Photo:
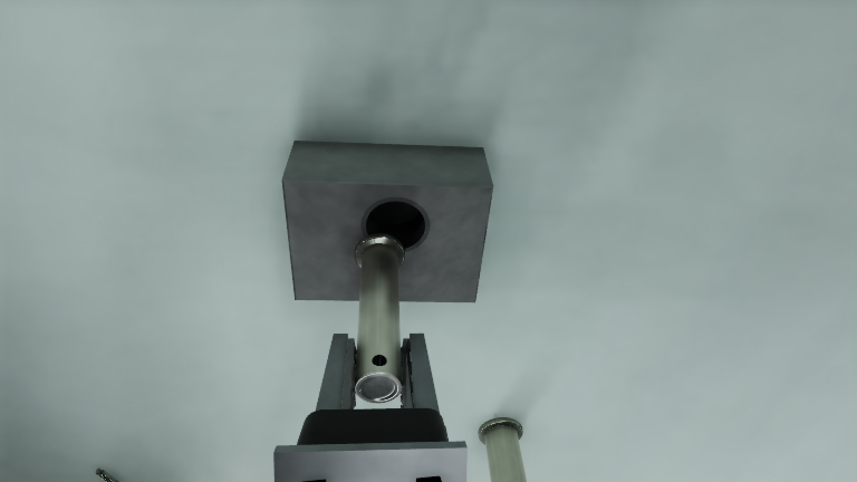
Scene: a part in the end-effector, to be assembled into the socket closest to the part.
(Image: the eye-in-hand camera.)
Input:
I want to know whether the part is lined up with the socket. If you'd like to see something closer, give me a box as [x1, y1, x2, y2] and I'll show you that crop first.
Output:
[200, 130, 480, 410]
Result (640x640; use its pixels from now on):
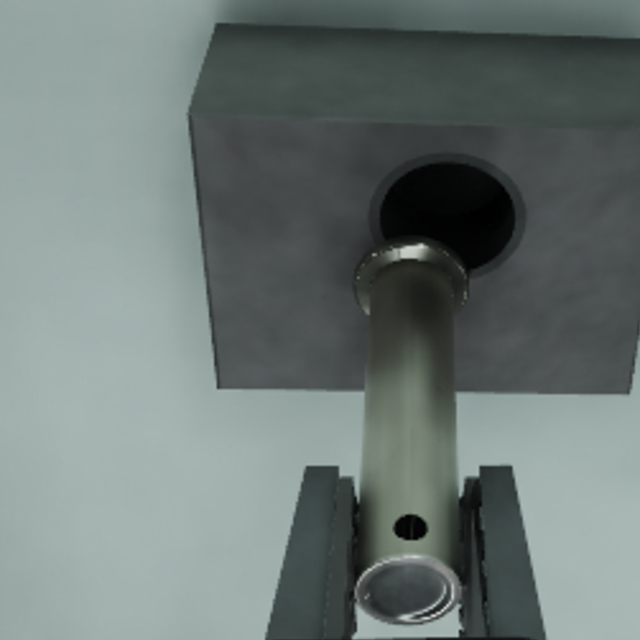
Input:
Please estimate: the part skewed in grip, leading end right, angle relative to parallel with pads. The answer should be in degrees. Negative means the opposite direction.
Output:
0
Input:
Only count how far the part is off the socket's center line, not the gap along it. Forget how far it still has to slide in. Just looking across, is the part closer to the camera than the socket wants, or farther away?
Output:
farther away
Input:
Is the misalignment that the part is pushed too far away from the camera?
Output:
Yes
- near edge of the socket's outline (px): [449, 162]
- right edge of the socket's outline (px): [515, 221]
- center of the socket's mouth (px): [447, 219]
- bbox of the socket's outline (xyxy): [379, 162, 515, 273]
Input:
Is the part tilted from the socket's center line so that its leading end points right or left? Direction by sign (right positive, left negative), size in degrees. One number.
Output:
-1
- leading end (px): [411, 280]
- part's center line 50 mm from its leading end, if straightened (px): [402, 513]
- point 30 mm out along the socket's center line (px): [447, 343]
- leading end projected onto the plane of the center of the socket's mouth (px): [411, 279]
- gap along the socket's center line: 0 mm
